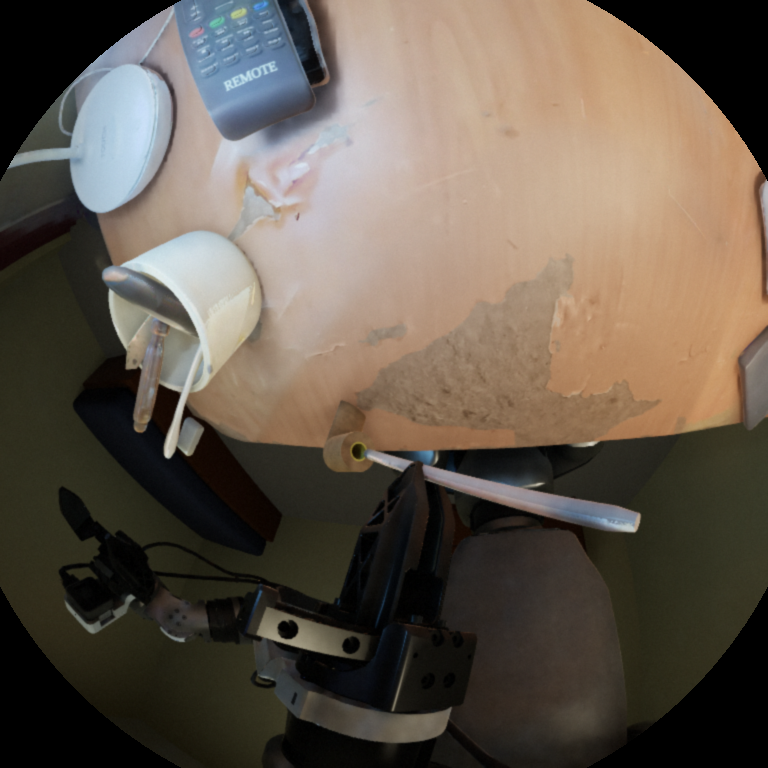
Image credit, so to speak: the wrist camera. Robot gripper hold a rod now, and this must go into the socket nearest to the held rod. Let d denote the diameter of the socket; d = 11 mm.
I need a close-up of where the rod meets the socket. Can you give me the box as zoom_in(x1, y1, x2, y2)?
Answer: zoom_in(310, 390, 410, 490)
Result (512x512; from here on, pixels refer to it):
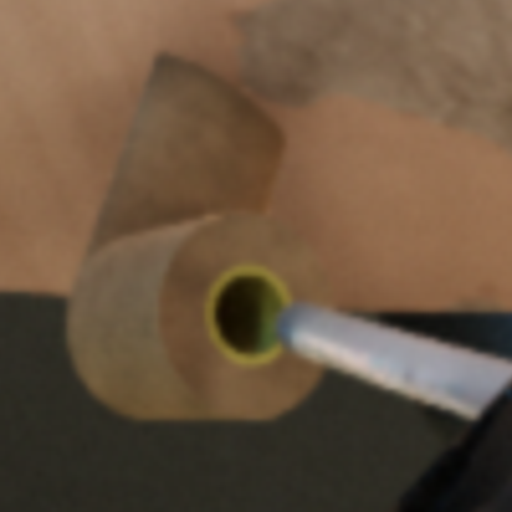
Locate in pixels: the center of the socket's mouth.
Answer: (250, 315)
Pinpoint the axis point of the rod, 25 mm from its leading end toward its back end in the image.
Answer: (376, 353)
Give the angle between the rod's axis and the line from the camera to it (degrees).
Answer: 23
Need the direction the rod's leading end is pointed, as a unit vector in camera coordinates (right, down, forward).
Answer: [-0.42, 0.09, 0.90]
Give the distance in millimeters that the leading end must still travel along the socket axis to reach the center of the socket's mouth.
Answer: 2.6 mm
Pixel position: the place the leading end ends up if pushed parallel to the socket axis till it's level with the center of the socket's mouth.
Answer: (289, 328)
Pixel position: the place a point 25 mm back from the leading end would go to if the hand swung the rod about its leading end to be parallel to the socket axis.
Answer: (408, 315)
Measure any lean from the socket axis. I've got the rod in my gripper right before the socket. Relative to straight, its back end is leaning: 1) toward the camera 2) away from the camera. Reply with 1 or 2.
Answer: 1
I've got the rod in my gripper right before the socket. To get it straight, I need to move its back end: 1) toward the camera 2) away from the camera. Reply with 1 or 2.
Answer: 2
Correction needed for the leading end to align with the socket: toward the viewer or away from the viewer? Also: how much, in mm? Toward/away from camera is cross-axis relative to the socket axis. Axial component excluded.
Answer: 5.9 mm toward
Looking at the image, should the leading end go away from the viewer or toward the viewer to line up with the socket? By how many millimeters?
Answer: 5.9 mm toward
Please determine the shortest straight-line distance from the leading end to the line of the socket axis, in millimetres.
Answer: 6.3
